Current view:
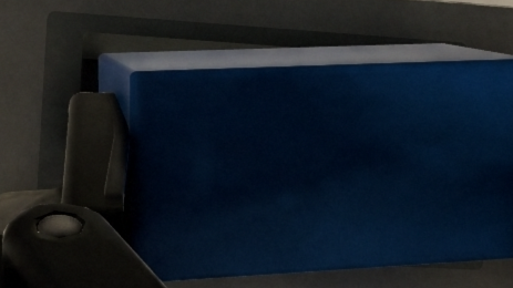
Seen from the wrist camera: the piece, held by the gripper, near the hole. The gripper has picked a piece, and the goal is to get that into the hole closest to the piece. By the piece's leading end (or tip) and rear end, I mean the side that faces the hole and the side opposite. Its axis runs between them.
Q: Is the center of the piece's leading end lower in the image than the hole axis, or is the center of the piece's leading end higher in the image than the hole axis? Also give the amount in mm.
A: lower, 1 mm
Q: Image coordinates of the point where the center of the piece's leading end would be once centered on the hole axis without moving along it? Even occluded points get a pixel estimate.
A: (275, 132)
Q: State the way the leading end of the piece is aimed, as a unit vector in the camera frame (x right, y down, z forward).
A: [-0.17, -0.04, 0.98]
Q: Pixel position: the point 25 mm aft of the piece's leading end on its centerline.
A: (331, 165)
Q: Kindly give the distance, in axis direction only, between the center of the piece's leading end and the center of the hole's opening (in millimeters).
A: 7 mm
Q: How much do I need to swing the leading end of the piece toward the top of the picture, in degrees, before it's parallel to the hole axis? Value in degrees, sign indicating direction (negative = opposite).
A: -21
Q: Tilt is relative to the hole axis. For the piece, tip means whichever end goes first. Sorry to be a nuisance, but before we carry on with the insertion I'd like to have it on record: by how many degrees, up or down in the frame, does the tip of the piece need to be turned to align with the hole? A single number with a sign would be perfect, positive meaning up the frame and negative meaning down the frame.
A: -21°
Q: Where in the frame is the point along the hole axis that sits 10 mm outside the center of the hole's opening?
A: (281, 128)
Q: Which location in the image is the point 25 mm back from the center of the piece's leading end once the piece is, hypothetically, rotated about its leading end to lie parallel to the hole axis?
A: (327, 101)
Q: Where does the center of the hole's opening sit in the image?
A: (264, 139)
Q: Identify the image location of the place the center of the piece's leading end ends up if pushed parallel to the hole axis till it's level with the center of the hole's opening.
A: (264, 142)
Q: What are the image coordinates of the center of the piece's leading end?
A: (276, 135)
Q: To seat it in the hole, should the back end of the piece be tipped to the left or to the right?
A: left
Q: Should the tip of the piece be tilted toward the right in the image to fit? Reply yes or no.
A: yes
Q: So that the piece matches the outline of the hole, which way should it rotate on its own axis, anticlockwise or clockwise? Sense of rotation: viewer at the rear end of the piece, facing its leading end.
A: clockwise
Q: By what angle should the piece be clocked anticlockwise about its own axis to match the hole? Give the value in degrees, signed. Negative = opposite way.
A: -6
